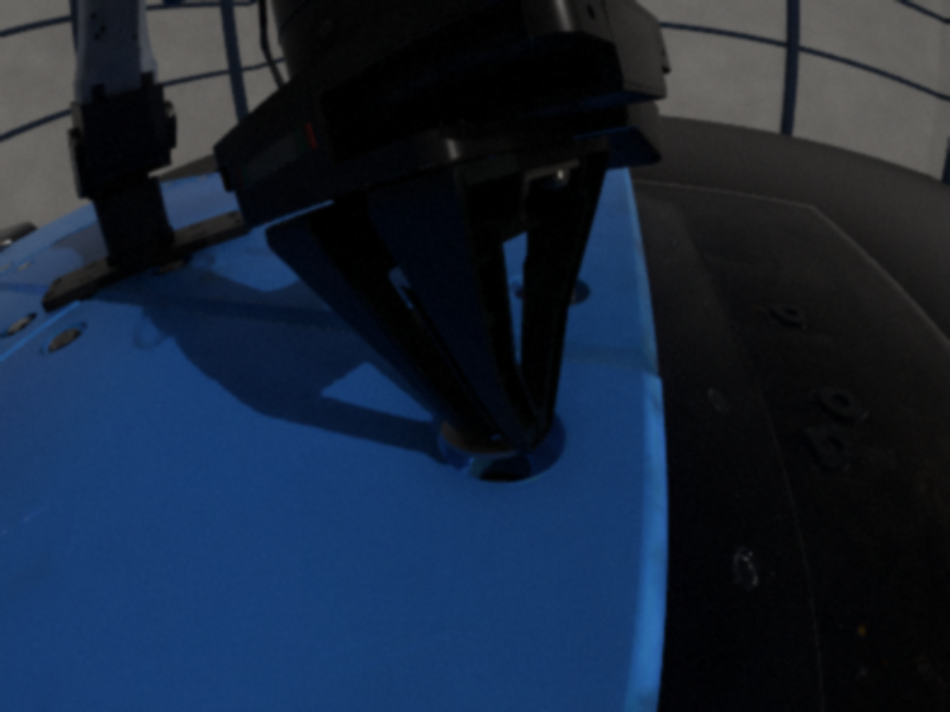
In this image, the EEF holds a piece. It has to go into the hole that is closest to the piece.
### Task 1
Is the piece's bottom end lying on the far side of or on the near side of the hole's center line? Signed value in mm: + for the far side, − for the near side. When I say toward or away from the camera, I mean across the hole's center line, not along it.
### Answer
-4.9

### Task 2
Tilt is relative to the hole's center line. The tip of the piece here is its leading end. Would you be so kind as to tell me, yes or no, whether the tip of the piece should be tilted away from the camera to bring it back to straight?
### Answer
Yes

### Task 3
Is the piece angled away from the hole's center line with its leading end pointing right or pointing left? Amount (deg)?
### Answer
Right, 2°
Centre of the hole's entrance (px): (501, 433)
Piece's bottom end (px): (492, 431)
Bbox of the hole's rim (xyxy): [438, 393, 564, 481]
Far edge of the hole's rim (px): (501, 393)
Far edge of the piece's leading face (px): (493, 407)
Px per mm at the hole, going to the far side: 2.2
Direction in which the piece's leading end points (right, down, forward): [0.06, 0.93, 0.37]
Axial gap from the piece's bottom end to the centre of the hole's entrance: 5.6 mm
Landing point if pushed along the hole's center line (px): (492, 444)
